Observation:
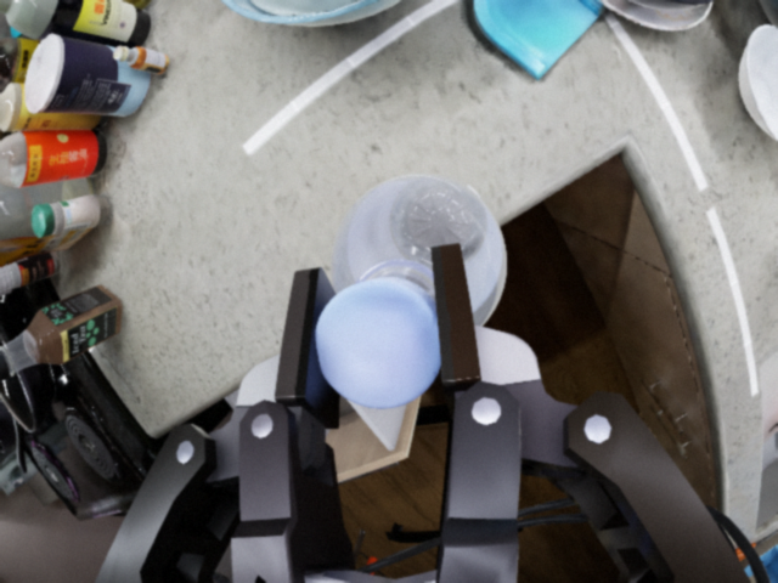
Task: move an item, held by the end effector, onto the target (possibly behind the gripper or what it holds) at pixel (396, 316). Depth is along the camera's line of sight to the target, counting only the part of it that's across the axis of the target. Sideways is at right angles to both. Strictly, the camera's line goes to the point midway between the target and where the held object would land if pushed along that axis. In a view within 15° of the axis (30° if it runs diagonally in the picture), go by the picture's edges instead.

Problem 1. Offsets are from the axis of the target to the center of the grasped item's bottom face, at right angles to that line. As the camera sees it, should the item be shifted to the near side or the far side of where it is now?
the near side
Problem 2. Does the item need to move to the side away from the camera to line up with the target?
No
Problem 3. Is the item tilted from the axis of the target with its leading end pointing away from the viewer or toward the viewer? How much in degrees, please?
Away, 13°
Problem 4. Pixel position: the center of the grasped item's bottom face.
(388, 333)
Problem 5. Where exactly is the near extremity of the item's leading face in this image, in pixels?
(412, 282)
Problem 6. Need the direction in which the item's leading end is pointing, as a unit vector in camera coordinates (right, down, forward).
[0.15, -0.06, 0.99]
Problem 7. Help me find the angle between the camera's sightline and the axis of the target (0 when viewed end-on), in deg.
23°
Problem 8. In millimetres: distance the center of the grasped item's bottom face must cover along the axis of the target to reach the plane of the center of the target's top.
6 mm
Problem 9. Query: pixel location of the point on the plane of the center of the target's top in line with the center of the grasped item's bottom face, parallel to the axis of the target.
(392, 324)
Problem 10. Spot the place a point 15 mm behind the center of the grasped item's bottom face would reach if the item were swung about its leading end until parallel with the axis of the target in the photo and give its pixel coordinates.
(376, 358)
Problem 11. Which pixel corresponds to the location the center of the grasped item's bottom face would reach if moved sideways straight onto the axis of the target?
(393, 324)
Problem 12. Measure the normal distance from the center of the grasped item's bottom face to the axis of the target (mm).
3 mm
